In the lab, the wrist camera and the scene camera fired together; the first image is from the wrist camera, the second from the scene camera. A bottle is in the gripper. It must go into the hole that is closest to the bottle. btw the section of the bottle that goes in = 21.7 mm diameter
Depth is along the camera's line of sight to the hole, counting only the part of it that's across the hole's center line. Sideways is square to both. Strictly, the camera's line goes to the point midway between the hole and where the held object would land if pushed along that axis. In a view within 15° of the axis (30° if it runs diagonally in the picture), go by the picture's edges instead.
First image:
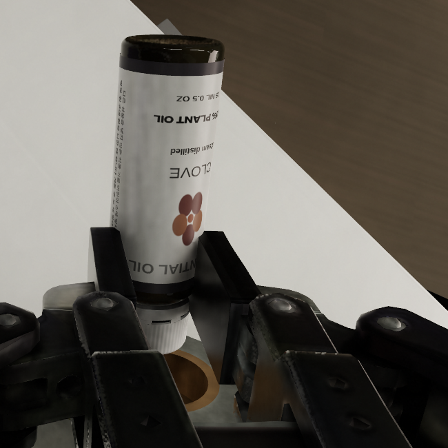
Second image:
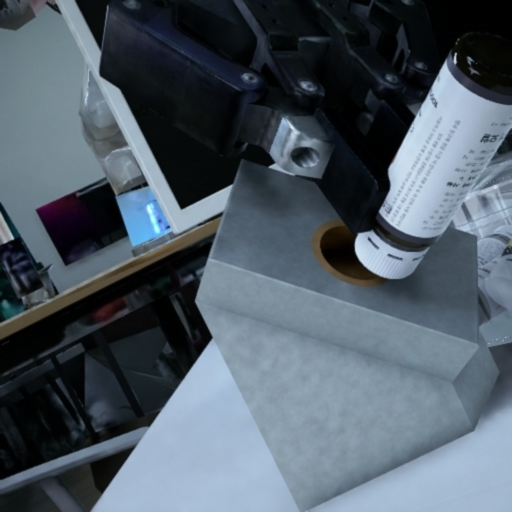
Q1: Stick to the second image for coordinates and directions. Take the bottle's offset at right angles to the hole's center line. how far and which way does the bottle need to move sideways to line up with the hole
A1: 9 mm left
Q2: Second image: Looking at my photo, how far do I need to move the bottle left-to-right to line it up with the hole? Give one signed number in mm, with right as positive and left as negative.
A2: -9 mm
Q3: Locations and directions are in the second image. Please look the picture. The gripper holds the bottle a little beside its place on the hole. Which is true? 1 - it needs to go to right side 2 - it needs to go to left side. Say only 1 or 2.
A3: 2
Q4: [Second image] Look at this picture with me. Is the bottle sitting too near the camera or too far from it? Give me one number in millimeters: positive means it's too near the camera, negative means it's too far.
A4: +3 mm
